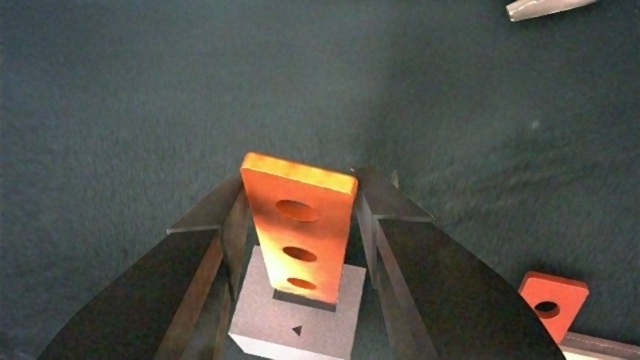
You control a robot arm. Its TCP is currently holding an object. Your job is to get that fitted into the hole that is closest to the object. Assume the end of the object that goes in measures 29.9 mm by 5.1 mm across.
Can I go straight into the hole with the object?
Not yet. Turn the object 2.4° anticlockwise, as seen from its tail end. Then slide it straight in.
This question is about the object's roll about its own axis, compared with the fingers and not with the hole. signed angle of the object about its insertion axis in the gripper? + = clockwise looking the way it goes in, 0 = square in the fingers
+17.1°
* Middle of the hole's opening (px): (305, 299)
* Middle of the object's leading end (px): (304, 290)
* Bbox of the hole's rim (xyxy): [272, 286, 337, 312]
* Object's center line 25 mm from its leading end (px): (304, 273)
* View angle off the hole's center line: 14.4°
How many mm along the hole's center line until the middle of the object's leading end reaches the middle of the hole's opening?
Hard to tell when looking along the axis: roughly 13 to 38 mm. A side view would help.
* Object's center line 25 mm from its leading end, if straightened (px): (303, 273)
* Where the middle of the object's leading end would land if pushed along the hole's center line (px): (305, 299)
